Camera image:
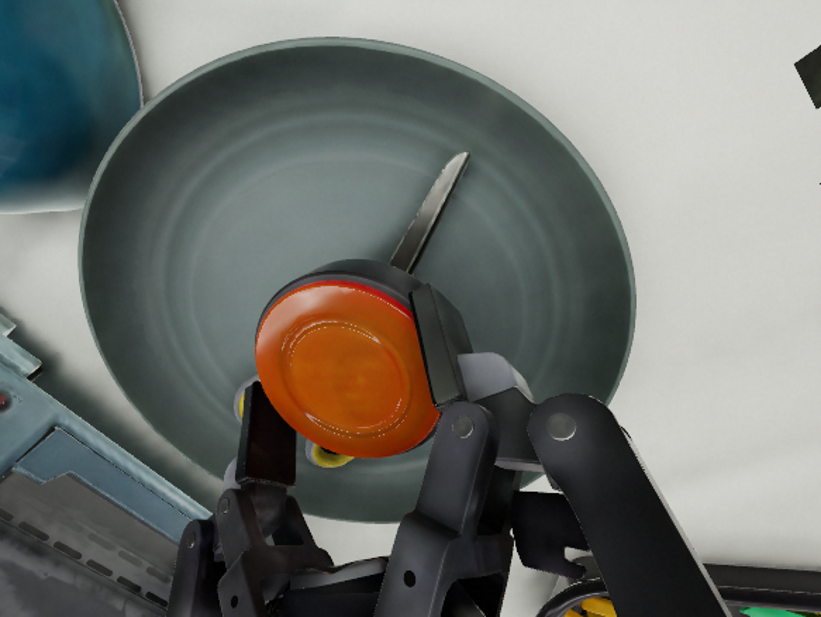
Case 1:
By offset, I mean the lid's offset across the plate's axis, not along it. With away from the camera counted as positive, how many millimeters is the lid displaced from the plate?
-28 mm

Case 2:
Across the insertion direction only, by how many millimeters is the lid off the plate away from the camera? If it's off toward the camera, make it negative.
-28 mm

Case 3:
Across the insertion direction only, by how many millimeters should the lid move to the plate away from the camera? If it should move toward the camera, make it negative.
+28 mm

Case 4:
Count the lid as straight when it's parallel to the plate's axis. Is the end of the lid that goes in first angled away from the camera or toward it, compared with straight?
away

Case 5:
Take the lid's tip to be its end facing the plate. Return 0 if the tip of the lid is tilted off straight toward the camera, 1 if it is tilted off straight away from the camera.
1

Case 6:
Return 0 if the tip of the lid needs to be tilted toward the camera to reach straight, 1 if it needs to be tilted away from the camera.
0

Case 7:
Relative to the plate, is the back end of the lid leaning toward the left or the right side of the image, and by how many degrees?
Toward the left side, 12.8 degrees

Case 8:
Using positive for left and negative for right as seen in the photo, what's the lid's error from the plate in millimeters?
-7 mm
